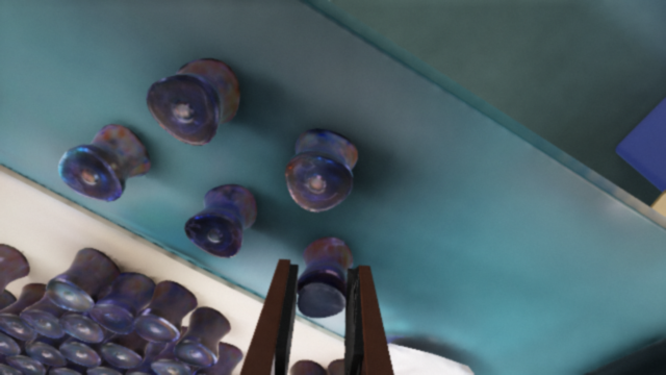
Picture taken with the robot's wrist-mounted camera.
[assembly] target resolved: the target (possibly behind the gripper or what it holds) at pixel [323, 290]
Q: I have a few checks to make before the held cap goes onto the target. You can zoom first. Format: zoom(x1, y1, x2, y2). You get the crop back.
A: zoom(270, 250, 380, 360)
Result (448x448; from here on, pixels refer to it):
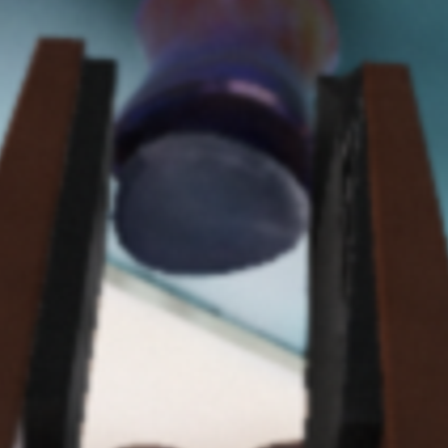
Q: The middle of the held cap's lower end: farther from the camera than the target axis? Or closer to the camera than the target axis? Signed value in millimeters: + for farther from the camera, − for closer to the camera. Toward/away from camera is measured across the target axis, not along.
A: 0.2
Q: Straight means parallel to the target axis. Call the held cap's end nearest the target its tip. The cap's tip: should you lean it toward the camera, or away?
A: toward
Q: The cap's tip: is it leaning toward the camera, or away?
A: away
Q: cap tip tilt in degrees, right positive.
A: -5
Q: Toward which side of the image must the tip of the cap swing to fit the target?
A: Right
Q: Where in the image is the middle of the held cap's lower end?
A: (206,203)
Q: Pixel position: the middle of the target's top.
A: (217,165)
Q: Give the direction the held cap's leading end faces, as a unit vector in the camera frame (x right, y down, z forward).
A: [0.02, -0.50, 0.87]
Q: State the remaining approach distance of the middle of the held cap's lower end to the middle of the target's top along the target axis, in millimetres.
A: 4.7 mm
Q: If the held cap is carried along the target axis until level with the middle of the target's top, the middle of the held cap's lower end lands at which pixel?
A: (213,166)
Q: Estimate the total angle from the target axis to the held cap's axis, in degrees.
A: 6°
